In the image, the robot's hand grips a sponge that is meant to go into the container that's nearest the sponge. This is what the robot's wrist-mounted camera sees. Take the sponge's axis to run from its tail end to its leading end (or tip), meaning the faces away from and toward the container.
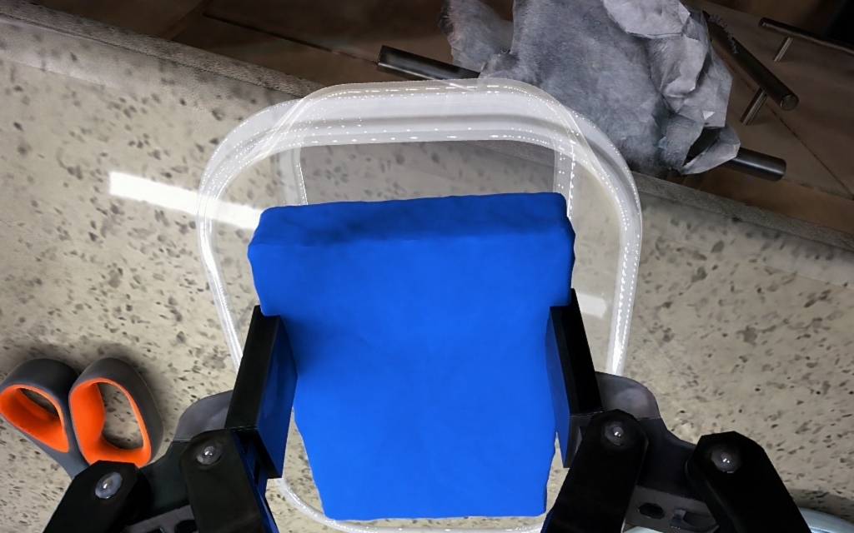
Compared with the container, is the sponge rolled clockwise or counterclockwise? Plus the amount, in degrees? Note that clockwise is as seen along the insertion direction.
0°

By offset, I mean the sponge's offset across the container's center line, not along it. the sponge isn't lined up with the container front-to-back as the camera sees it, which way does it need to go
back, away from the camera

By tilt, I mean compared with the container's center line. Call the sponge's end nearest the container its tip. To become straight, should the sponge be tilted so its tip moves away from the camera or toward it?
It should be tilted so its tip moves away from the camera.

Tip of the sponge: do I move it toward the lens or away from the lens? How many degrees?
Away from the lens, 2°

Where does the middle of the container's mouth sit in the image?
(426, 384)

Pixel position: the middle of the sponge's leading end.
(426, 361)

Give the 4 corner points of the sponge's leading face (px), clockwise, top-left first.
(258, 199), (567, 188), (543, 475), (330, 477)

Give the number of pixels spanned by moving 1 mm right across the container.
3.0

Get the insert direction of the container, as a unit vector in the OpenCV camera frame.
[0.05, -0.59, 0.81]

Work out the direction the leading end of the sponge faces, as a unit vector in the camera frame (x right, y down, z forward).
[0.03, -0.61, 0.79]

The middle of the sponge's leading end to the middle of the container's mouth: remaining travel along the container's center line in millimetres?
14.8 mm

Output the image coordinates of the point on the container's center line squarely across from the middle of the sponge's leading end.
(423, 418)

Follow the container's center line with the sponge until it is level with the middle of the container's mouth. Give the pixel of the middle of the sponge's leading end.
(428, 327)
